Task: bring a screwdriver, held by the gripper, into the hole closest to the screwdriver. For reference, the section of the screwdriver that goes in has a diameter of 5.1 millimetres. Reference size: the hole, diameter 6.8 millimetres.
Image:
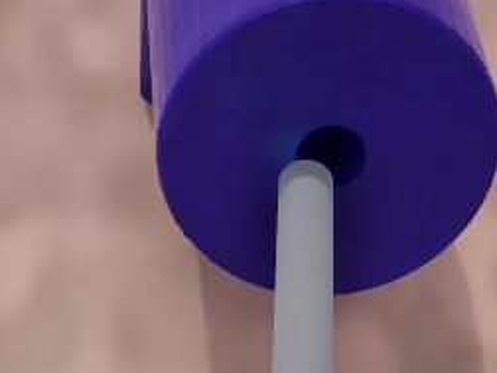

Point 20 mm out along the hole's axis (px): (352, 284)
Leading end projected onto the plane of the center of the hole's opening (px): (302, 163)
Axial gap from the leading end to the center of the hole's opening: 3.2 mm
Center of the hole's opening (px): (330, 157)

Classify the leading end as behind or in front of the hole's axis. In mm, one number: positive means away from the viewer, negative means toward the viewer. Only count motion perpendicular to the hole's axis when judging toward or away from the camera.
+0.1
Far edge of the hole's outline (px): (335, 188)
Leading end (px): (305, 183)
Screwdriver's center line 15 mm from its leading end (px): (304, 281)
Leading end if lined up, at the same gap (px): (334, 176)

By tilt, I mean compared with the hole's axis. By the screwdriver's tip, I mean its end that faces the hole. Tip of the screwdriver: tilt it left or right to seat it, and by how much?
Left by 5.7°
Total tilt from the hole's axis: 5.7°
